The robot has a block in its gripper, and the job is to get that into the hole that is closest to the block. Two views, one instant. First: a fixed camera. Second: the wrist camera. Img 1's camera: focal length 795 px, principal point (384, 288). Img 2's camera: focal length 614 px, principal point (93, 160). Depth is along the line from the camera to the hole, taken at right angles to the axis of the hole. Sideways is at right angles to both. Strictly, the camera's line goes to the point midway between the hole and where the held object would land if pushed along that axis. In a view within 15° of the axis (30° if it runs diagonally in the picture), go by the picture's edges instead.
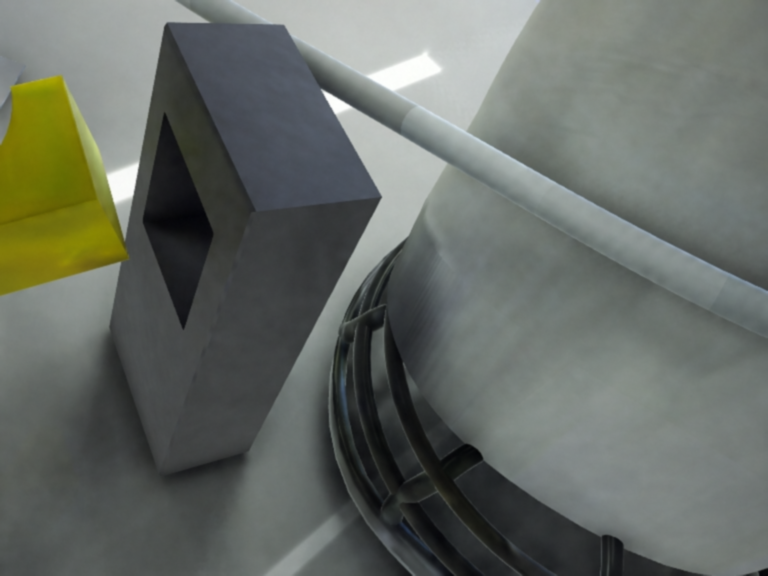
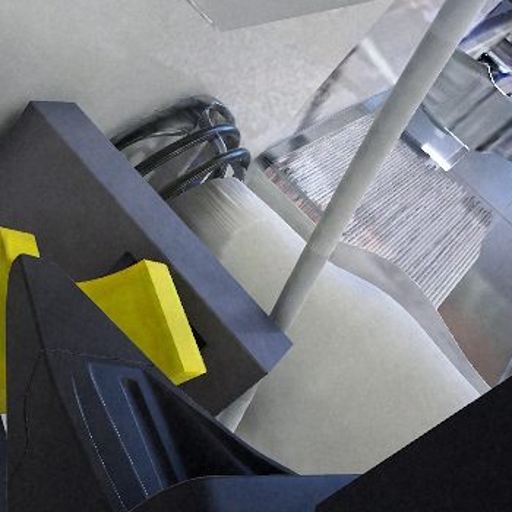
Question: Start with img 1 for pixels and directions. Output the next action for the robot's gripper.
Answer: Tilt the block's back end 10° up in the image and 19° towards the camera, pivoting on its leading end. Twist it 11° counterclockwise, as seen from its back end. Shift the block 12.9 mm down in the image and 2.1 mm towards the camera. Then slide it straight in.
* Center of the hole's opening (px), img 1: (174, 225)
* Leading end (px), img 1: (99, 172)
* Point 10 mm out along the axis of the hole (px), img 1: (129, 230)
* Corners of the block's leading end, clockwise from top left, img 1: (63, 74), (101, 154), (130, 259), (96, 195)
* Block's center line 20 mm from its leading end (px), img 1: (3, 197)
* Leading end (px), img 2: (147, 335)
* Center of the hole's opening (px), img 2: (133, 326)
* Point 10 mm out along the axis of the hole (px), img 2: (117, 336)
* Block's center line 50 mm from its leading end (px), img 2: (13, 324)
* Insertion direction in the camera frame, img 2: [0.54, -0.06, 0.84]
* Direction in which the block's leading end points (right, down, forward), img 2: [0.68, 0.25, 0.69]
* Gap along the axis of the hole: 14.1 mm
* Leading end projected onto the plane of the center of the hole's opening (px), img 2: (169, 322)
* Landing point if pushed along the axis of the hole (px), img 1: (163, 167)
